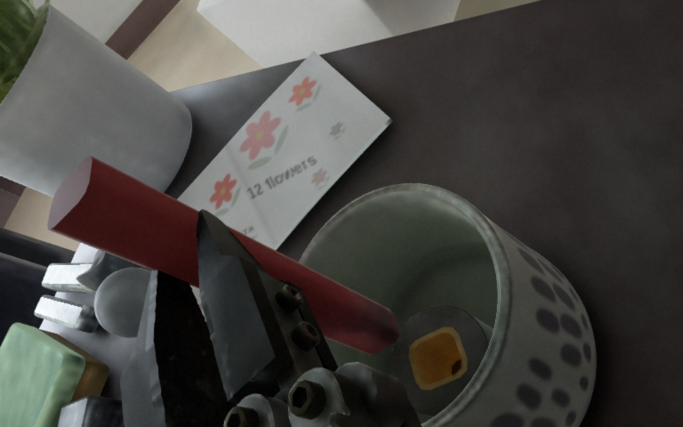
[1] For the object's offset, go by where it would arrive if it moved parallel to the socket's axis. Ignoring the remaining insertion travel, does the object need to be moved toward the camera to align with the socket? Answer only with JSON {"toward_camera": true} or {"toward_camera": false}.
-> {"toward_camera": true}

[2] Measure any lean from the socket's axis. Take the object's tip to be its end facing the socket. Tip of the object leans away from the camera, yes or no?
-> No

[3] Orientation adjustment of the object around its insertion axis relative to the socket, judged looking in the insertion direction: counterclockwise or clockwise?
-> clockwise

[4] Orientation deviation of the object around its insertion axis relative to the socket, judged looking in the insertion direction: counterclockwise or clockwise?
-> counterclockwise

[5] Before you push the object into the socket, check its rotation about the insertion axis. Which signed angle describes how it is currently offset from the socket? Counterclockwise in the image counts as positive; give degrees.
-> +5°
